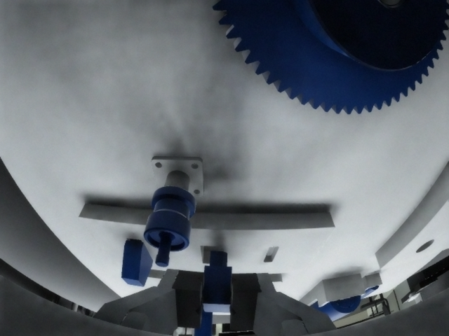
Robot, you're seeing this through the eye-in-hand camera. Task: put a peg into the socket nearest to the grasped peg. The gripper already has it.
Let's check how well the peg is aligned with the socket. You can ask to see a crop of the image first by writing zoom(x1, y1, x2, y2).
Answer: zoom(170, 230, 270, 330)
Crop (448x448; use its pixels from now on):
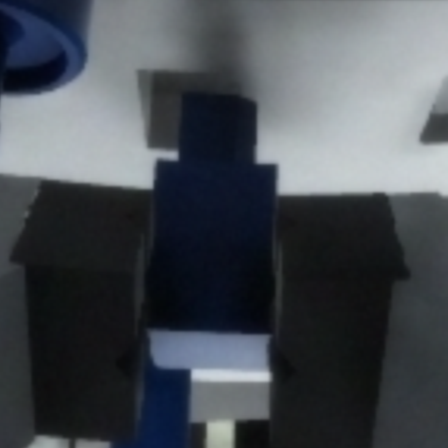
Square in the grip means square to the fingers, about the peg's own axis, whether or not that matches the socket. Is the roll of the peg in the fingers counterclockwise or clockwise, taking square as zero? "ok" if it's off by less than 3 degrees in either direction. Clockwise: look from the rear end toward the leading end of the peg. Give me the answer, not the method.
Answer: ok
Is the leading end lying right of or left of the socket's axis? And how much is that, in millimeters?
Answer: Right, 3.2 mm
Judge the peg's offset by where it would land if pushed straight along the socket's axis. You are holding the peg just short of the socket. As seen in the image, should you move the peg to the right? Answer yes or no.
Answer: No
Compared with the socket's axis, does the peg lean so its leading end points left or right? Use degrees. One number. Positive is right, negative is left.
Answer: 1
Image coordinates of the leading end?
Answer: [220, 125]
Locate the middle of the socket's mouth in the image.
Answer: [190, 115]
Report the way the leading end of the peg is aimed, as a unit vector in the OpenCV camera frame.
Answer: [0.03, -0.67, 0.74]
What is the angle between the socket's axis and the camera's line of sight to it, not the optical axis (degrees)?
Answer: 64 degrees
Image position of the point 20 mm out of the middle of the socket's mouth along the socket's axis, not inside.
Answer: [182, 289]
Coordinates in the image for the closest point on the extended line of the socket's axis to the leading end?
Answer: [190, 124]
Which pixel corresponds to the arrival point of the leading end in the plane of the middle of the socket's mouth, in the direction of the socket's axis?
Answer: [220, 116]
